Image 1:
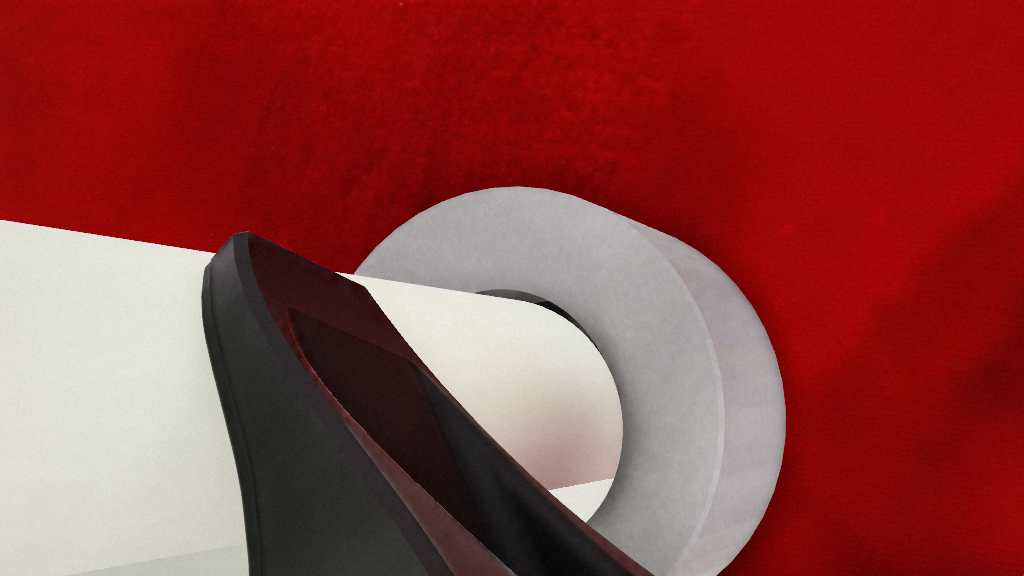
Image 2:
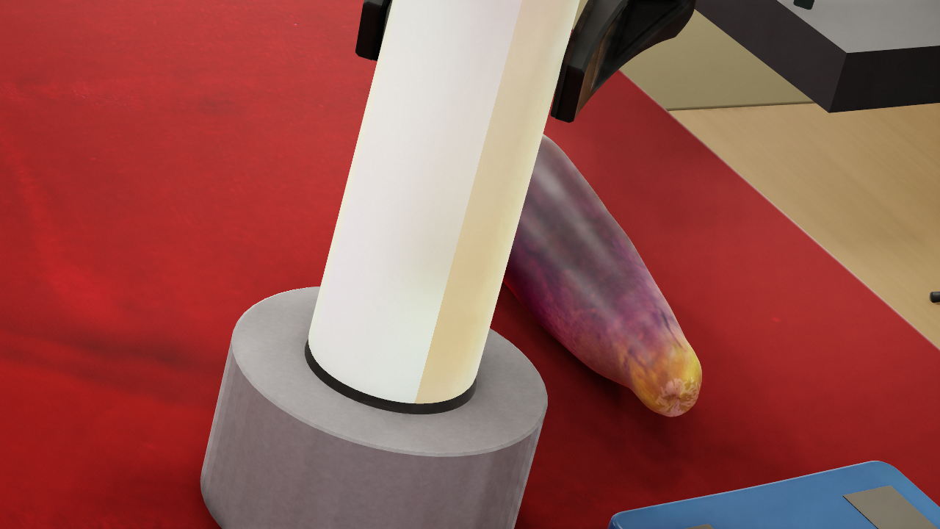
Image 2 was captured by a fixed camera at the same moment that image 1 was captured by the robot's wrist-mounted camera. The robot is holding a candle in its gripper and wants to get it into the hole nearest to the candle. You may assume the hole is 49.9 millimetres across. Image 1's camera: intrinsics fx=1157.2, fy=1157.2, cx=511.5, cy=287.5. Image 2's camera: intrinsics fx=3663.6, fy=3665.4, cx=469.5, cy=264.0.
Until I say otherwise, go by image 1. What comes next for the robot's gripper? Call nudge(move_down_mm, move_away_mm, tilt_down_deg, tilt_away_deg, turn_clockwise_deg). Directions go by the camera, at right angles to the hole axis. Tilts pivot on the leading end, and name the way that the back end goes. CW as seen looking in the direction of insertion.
nudge(-1.9, 2.4, -1, 0, 0)
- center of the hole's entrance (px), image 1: (496, 416)
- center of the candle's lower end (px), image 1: (506, 425)
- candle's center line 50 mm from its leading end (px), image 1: (362, 434)
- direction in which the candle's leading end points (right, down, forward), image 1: [0.44, 0.08, 0.89]
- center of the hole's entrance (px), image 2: (391, 366)
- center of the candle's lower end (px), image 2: (391, 360)
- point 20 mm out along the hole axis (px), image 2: (406, 305)
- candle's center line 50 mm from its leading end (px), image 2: (431, 204)
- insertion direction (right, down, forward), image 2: [-0.22, 0.86, 0.45]
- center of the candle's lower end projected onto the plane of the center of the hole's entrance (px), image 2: (390, 361)
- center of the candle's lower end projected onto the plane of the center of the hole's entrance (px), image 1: (507, 425)
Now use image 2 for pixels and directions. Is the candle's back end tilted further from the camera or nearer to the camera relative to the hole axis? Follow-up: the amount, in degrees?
further, 0.6 degrees
